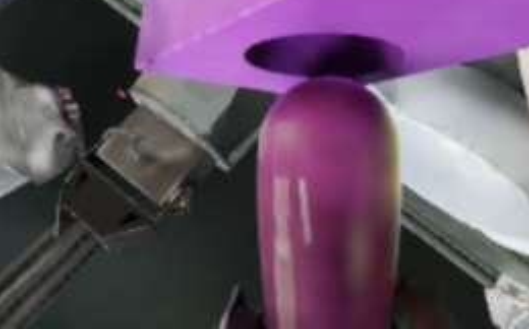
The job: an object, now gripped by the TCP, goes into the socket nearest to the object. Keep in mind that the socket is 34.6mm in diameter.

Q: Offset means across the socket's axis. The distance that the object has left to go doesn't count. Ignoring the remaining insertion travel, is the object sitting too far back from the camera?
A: Yes.
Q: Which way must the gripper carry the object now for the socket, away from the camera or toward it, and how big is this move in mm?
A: Toward the camera, 10.9 mm.
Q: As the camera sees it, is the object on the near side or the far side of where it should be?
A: the far side
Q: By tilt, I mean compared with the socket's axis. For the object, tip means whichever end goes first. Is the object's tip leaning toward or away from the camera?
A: It's leaning away from the camera.
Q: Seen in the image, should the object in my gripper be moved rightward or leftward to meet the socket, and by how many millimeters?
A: Leftward, 1.2 mm
